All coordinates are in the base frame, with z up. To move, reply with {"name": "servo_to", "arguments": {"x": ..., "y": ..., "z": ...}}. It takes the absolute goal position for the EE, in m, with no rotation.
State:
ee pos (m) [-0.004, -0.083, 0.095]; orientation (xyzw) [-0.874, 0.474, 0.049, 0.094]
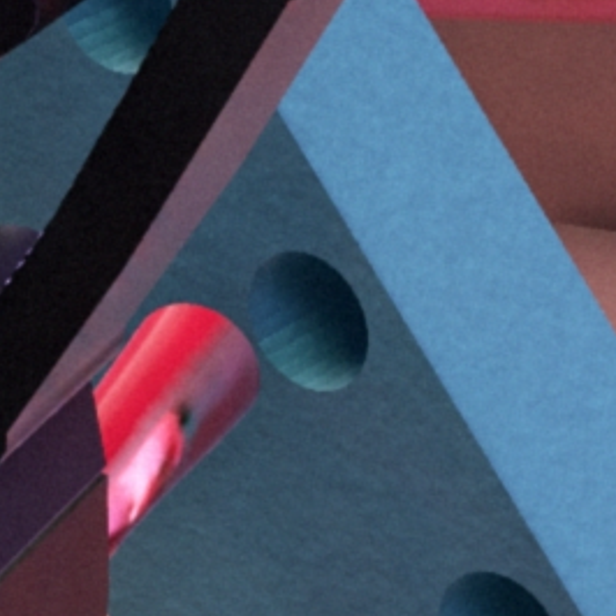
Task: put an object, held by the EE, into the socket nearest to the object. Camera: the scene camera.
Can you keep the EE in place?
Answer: {"name": "servo_to", "arguments": {"x": -0.004, "y": -0.083, "z": 0.095}}
